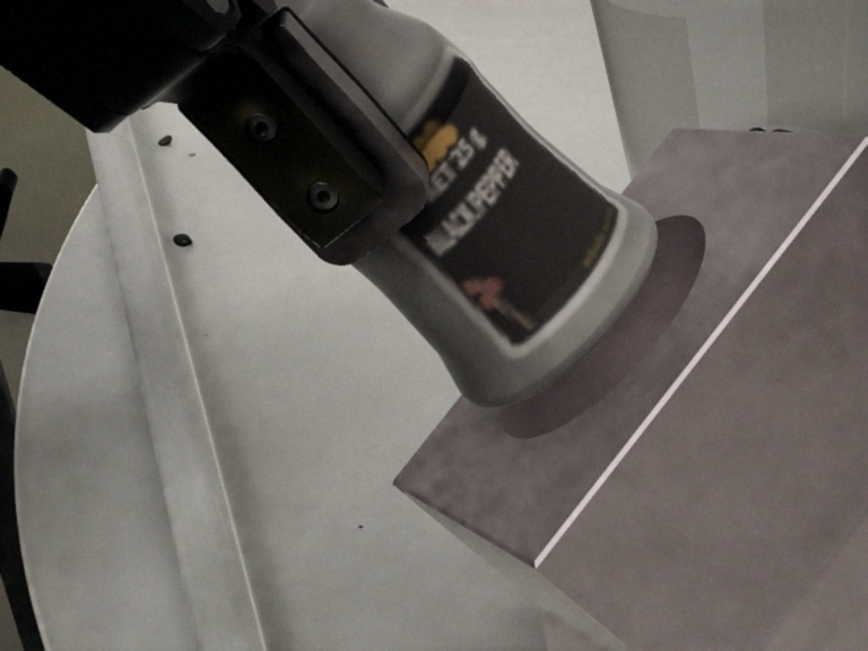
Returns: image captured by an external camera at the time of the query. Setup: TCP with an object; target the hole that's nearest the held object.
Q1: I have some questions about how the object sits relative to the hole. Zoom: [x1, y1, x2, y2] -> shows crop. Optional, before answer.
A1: [340, 110, 770, 540]
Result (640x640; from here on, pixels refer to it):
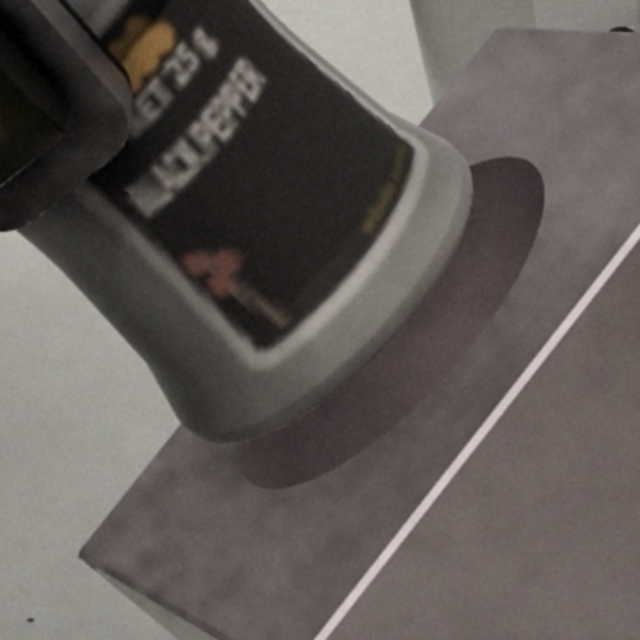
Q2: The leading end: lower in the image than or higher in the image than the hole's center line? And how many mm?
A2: lower, 2.4 mm
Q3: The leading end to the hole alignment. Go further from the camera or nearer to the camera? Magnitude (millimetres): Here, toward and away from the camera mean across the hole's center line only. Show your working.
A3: Leading end at (328, 296), hole at (386, 320)
Gap along the axis ≈ 5.5 mm
Pushed straight in, it lands at (362, 326)
Its miss has a component of 14.0 px further from the camera
Scale that way ≈ 3.13 px/mm
Offset = 14.0 / 3.13 = 4.5 mm
Answer: nearer, 4.5 mm
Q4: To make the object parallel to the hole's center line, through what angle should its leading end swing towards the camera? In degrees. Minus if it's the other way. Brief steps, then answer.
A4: If it were straight, the object would be seen about 70° from end-on
It's seen about 67° from end-on
Its tail end leans 70 - 67 = 3° nearer to the camera, so its leading end points further from the camera
Answer: 3
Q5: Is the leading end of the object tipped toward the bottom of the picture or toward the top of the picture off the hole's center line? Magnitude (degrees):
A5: down, 2°
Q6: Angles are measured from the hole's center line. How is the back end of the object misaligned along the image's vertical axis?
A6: Tilted up
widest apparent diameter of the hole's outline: 425 px
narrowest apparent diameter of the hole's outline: 152 px
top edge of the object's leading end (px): (462, 155)
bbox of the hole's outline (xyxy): [237, 157, 544, 489]
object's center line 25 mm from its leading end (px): (178, 153)
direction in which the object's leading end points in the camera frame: [0.69, 0.63, 0.36]
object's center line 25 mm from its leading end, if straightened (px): (170, 155)
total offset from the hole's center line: 5.1 mm
